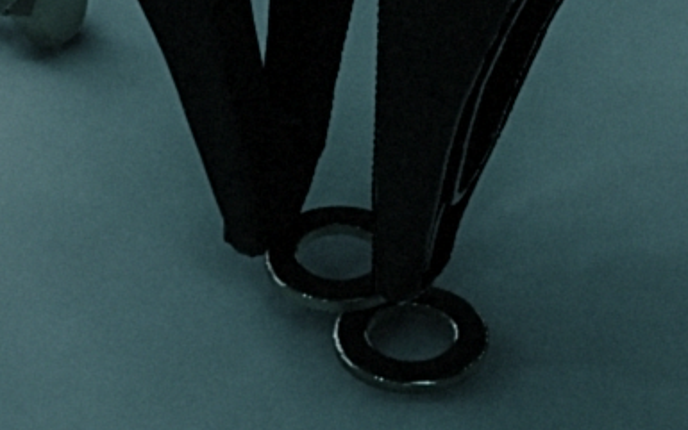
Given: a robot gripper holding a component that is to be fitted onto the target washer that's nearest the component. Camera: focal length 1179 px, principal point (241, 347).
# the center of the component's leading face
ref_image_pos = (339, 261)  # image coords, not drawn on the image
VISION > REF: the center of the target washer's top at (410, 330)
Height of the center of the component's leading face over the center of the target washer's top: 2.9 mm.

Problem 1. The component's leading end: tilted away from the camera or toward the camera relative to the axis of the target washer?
away
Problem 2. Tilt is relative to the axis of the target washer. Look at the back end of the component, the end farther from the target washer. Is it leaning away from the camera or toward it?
Toward it
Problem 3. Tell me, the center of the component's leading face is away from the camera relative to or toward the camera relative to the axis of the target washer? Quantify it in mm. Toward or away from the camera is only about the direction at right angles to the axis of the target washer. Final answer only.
10 mm away
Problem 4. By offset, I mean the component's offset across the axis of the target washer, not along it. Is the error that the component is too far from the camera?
Yes
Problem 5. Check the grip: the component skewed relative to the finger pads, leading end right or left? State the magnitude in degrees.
Can't tell exactly from this view: somewhere between 19.0° left and 10.0° right. A closer look or another angle would help.
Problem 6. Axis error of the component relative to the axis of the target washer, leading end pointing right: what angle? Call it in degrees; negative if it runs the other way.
-1.4
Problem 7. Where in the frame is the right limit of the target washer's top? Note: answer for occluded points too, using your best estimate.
(490, 331)
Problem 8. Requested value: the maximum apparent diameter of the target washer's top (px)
158
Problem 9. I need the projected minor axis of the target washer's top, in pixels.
102
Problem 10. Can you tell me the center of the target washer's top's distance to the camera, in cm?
15.0 cm
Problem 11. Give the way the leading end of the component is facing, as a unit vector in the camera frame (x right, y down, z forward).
[0.04, 0.71, 0.71]
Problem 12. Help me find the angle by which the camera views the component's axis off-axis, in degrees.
49.2
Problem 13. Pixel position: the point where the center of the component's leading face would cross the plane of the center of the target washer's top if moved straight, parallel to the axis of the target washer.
(339, 279)
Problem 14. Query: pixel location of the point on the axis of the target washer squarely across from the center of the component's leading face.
(411, 312)
